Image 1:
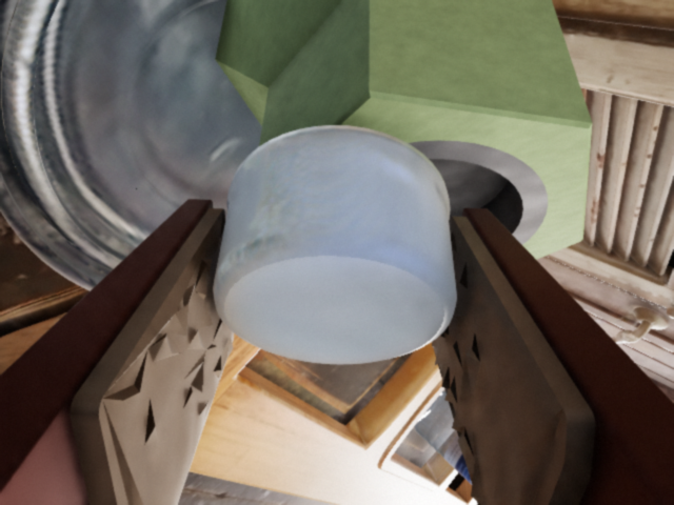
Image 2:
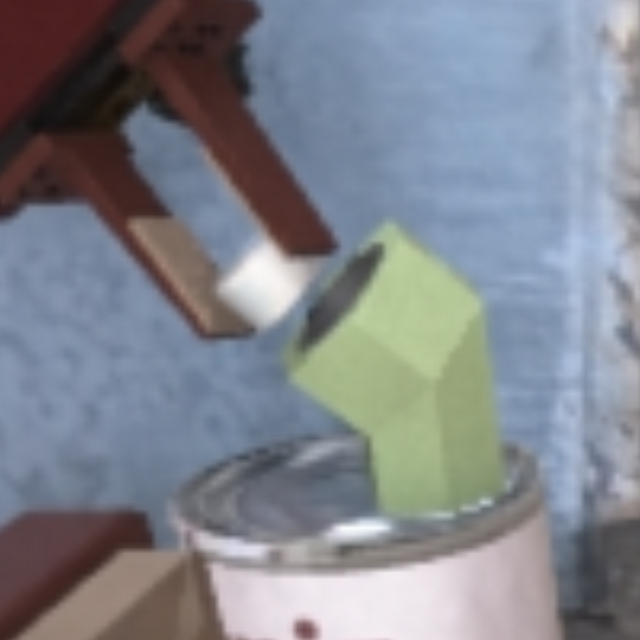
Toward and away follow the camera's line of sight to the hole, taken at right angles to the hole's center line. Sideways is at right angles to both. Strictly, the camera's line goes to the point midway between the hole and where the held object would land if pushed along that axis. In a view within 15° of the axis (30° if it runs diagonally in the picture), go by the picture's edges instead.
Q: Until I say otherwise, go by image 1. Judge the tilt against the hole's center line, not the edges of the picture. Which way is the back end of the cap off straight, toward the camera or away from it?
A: Toward the camera, by 6°.
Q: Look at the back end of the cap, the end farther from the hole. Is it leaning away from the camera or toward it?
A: Toward it
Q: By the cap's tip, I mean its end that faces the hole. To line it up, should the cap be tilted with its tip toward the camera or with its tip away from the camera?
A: Tilt it 6° with its tip toward the camera.
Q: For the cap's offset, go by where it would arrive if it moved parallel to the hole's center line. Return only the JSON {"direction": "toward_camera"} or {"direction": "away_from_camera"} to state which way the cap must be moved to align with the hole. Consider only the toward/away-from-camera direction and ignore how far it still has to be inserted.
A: {"direction": "away_from_camera"}
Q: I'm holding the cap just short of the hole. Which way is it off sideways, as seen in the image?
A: Left.
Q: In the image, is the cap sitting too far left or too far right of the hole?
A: Left
